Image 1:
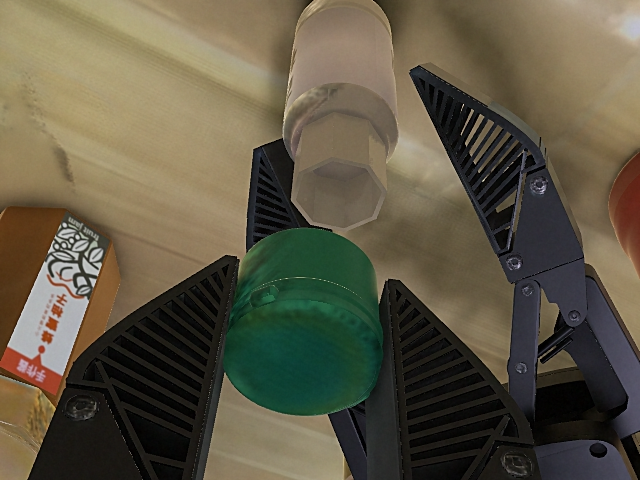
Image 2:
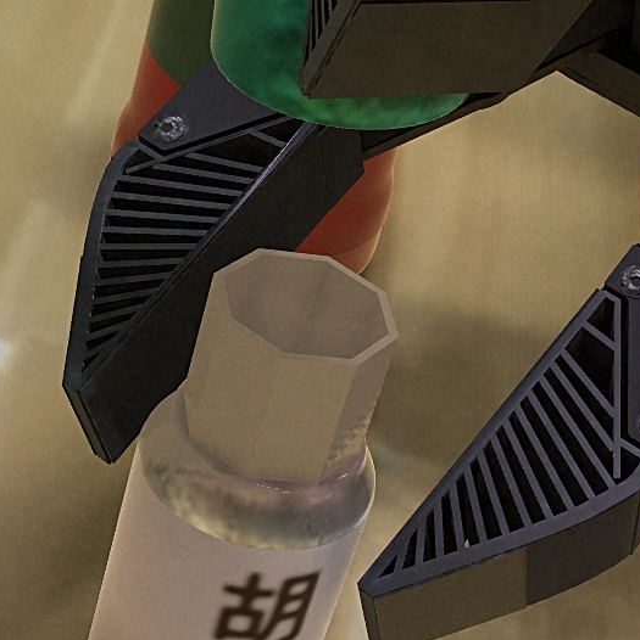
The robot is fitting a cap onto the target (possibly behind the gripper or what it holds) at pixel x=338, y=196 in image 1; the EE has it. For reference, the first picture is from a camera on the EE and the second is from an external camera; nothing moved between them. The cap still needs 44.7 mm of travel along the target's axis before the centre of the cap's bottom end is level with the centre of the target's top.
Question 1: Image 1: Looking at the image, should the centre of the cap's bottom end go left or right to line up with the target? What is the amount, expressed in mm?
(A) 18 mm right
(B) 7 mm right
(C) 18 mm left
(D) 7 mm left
B
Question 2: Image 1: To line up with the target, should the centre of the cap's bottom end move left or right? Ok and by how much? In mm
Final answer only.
7 mm right
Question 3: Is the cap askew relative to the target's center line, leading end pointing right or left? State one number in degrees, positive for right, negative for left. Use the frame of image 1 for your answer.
0
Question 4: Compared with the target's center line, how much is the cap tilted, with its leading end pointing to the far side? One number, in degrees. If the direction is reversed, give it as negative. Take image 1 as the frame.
6
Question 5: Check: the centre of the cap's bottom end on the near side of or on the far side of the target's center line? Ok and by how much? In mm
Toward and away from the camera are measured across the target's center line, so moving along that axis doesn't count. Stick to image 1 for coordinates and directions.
9 mm to the near side
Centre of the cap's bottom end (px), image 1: (307,284)
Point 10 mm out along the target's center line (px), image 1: (338,219)
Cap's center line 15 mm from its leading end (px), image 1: (304,327)
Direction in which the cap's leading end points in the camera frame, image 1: [0.03, -0.59, 0.81]
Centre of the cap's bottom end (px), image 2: (343,58)
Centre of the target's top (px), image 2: (307,304)
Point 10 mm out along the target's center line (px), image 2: (323,248)
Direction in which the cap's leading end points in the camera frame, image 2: [-0.14, 0.77, 0.62]
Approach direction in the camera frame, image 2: [-0.25, 0.77, 0.58]
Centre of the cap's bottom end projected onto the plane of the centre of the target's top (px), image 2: (263,337)
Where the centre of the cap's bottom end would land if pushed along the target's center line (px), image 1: (315,169)
